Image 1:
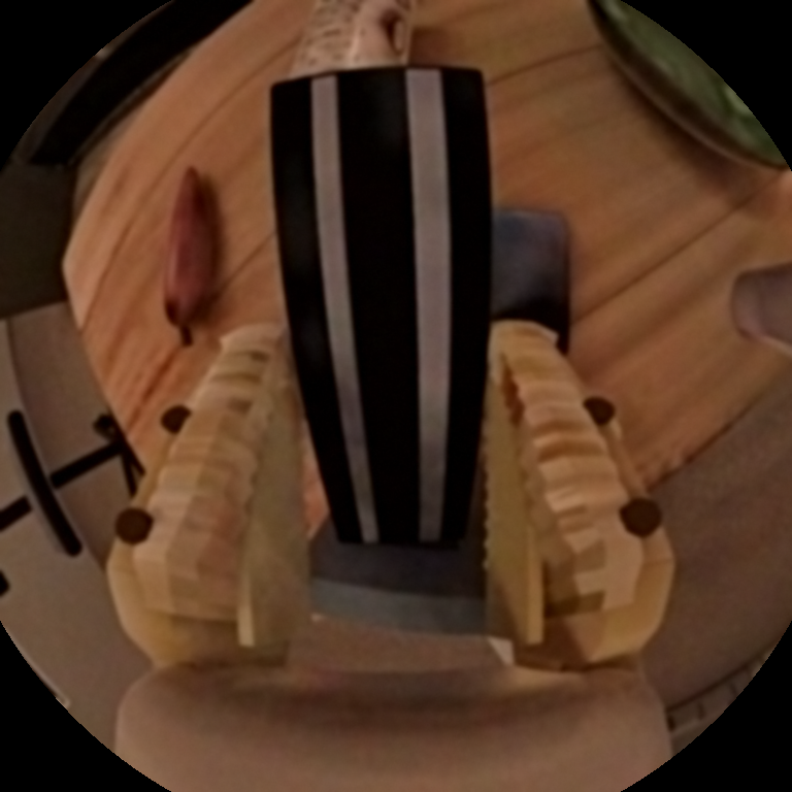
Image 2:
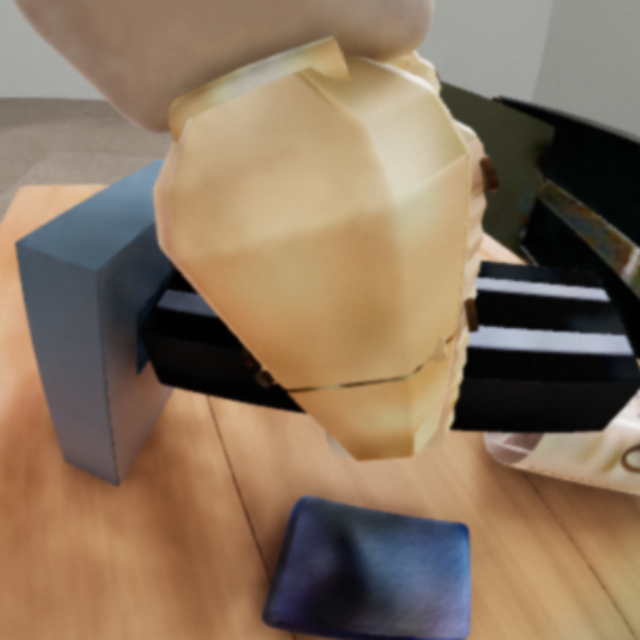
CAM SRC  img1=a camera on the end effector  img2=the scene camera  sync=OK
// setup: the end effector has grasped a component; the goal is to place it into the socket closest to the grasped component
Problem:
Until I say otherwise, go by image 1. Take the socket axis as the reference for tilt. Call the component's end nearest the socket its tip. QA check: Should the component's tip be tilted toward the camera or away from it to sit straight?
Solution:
The tip should be tilted 13° toward the camera.
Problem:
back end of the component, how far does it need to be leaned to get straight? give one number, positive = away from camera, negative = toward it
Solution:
+13°
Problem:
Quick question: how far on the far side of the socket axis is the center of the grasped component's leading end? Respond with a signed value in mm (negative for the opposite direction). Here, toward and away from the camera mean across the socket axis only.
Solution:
0
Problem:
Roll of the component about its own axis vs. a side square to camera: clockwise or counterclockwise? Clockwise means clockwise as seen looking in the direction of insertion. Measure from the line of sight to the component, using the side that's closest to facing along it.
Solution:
clockwise
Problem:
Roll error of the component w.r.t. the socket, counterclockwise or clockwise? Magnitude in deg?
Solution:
11° counterclockwise
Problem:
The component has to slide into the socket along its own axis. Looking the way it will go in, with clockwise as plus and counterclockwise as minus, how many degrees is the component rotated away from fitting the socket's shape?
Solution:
-11°
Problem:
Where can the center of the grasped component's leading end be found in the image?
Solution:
(401,518)
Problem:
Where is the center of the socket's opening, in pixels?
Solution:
(401,524)
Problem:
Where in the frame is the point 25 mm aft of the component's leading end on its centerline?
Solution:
(399,480)
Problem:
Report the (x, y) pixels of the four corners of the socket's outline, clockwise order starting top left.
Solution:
(355,501), (462,508), (460,550), (334,538)
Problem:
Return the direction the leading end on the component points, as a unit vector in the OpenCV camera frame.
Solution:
[0.05, 0.88, 0.47]
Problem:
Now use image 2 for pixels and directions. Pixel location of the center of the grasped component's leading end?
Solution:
(178,305)
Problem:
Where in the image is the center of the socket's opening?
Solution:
(170,302)
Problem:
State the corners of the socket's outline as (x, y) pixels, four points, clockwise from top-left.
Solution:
(199,237), (192,296), (136,378), (136,310)
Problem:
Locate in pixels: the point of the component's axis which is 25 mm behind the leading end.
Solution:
(241,314)
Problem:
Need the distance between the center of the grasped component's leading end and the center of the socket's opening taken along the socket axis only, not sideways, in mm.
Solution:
4
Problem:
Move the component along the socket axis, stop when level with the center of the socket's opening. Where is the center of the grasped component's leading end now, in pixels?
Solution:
(170,302)
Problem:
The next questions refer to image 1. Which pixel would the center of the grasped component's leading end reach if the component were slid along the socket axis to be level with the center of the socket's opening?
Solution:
(401,524)
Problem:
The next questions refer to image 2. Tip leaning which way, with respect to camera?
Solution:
Away from the camera.
